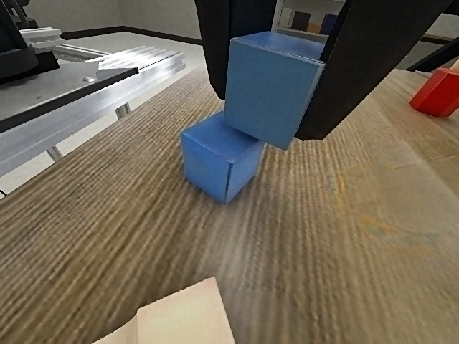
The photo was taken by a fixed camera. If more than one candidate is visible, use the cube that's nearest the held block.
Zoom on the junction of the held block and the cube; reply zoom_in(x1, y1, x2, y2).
zoom_in(130, 0, 370, 240)
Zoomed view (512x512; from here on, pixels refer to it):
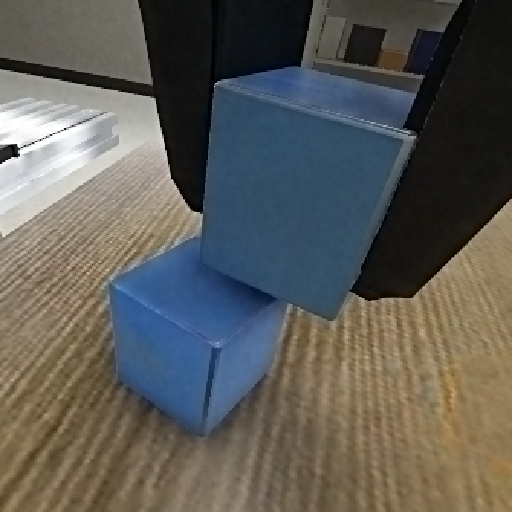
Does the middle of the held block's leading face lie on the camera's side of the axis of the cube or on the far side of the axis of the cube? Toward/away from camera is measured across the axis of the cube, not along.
far side
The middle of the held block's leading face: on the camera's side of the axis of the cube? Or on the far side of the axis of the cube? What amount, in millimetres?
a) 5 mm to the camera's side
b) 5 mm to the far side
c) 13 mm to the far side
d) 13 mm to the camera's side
b
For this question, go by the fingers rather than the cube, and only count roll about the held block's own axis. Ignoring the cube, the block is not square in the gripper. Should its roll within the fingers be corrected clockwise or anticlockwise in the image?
Clockwise
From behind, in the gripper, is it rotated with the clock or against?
against
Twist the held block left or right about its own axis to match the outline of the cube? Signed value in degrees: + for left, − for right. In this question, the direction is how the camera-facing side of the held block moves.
+5
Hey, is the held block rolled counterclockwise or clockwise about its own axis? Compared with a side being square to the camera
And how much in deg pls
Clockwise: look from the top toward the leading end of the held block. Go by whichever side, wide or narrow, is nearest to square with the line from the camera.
clockwise, 15°
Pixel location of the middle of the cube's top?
(204, 280)
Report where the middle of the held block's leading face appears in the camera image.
(293, 261)
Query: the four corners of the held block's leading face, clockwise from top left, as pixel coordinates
(195, 263), (261, 215), (378, 259), (336, 326)
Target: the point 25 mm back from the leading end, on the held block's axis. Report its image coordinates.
(333, 125)
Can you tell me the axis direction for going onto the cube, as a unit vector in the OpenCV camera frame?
[-0.11, 0.70, 0.70]
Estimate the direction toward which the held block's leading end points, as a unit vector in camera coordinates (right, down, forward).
[-0.11, 0.68, 0.73]
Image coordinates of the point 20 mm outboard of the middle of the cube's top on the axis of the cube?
(215, 181)
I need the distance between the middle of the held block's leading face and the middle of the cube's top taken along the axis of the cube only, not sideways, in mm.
5 mm
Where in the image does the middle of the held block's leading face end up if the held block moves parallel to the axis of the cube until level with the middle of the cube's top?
(287, 282)
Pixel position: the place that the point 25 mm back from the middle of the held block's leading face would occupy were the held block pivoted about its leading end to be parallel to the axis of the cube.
(332, 124)
